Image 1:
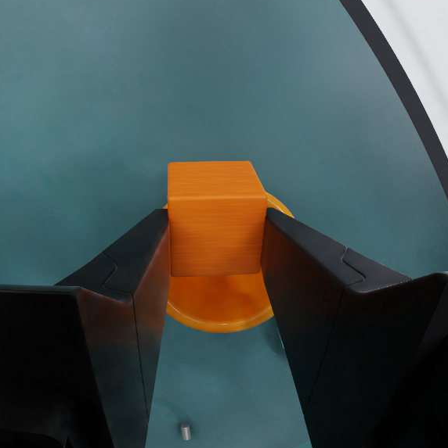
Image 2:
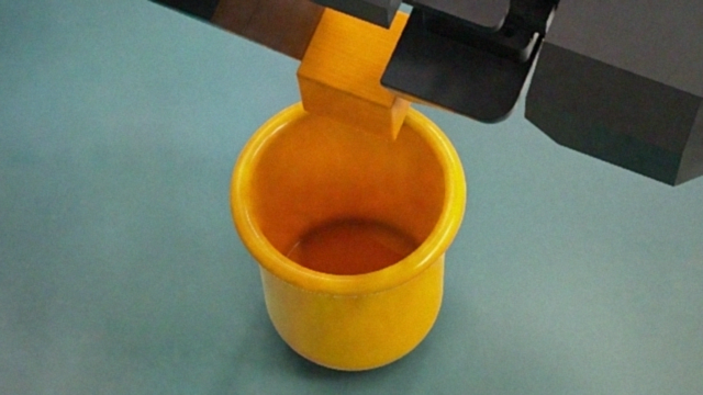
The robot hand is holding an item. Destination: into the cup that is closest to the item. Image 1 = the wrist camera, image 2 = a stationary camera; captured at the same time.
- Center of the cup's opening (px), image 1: [224, 266]
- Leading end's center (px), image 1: [209, 197]
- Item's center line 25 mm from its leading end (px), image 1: [217, 239]
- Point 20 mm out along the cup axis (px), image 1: [228, 292]
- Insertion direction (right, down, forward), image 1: [0.03, -0.29, 0.96]
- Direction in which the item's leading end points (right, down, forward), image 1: [-0.04, -0.48, 0.88]
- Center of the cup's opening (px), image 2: [347, 187]
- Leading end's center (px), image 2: [366, 84]
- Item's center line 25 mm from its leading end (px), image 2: [361, 47]
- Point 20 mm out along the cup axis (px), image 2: [344, 145]
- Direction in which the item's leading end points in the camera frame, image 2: [0.05, 0.32, 0.95]
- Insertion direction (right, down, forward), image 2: [0.03, 0.51, 0.86]
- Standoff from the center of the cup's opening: 6 mm
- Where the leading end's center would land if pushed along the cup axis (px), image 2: [366, 98]
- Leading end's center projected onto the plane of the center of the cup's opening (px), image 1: [208, 192]
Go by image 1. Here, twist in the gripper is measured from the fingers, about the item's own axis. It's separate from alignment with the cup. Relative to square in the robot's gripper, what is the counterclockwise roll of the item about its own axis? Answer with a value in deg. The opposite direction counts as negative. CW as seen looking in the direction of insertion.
0
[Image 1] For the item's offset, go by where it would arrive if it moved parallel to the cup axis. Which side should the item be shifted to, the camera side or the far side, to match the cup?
The far side, 28 mm.
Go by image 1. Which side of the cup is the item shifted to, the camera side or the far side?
The camera side, 28 mm.
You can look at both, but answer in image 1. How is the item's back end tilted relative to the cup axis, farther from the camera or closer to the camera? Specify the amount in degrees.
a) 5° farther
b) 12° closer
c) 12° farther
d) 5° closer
c
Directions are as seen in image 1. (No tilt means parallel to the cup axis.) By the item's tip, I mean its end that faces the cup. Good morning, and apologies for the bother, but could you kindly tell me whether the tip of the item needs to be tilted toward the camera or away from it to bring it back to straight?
Away
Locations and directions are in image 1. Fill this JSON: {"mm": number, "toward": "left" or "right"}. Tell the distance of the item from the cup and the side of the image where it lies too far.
{"mm": 2, "toward": "left"}
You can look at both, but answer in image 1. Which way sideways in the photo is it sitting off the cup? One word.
left
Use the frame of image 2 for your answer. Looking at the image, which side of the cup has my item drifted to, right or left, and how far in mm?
Right, 6 mm
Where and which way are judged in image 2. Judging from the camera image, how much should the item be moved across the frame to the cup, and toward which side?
6 mm toward the left
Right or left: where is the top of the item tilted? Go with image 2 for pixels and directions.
left
